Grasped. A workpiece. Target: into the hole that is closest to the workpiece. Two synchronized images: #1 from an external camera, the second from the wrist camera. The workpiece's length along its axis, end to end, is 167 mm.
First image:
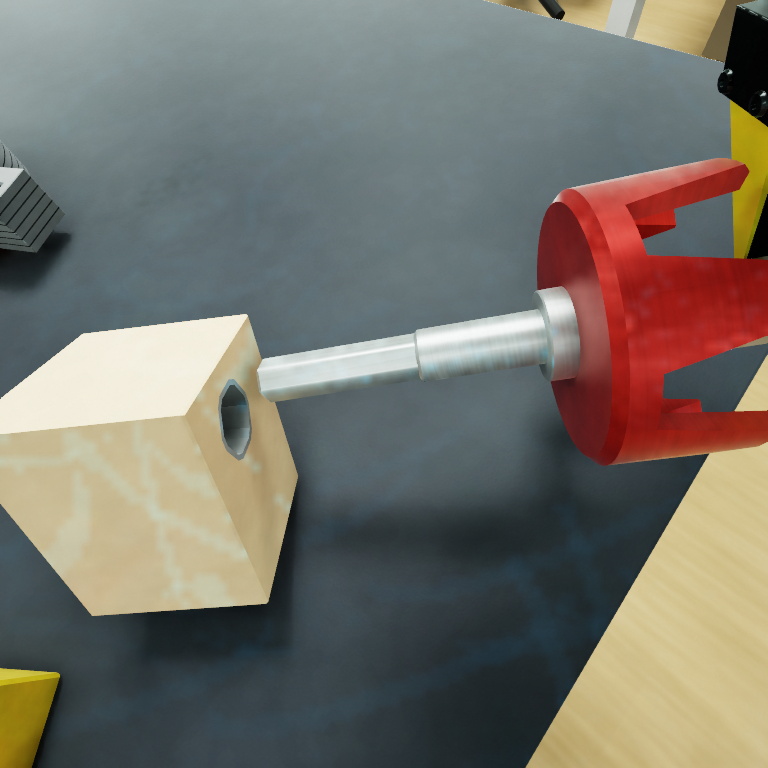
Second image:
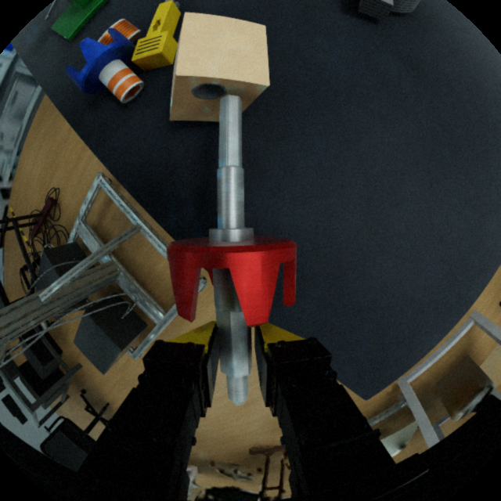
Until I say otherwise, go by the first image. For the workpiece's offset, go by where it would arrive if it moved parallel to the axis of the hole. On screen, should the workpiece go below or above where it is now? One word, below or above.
below
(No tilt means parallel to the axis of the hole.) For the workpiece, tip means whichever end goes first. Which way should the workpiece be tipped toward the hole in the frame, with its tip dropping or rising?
rising
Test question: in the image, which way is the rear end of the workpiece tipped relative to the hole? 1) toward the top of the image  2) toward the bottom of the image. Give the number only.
1
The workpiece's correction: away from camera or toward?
Toward the camera.
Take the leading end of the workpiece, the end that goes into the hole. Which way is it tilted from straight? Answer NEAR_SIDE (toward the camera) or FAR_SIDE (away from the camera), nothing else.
FAR_SIDE
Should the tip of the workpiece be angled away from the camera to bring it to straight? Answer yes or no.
no
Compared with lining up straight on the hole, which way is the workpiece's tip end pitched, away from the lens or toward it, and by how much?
Away from the lens, 4°
